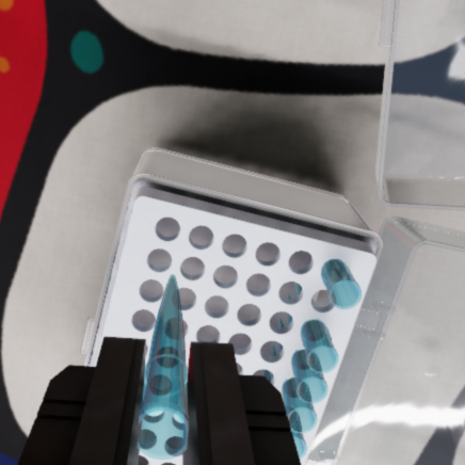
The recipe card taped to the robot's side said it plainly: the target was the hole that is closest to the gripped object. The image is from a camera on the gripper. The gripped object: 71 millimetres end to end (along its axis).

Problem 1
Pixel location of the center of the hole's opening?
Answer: (167, 229)

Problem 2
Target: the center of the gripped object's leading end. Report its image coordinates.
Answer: (172, 277)

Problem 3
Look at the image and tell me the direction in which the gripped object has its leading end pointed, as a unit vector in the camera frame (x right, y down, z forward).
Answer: [0.00, -0.25, 0.97]

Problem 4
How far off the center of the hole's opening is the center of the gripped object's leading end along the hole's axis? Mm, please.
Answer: 42 mm

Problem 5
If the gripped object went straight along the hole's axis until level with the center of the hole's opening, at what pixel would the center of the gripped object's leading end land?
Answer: (178, 224)

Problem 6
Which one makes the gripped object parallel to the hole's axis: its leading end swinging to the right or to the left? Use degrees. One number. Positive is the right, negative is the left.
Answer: +1

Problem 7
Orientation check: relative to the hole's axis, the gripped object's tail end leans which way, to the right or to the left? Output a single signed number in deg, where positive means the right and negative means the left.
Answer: +1

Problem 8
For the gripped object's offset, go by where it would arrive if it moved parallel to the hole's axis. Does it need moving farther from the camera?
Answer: Yes.

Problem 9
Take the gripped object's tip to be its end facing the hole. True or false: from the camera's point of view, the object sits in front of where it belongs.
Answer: True

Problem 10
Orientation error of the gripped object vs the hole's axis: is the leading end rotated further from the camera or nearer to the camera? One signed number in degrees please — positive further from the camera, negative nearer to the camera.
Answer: +2
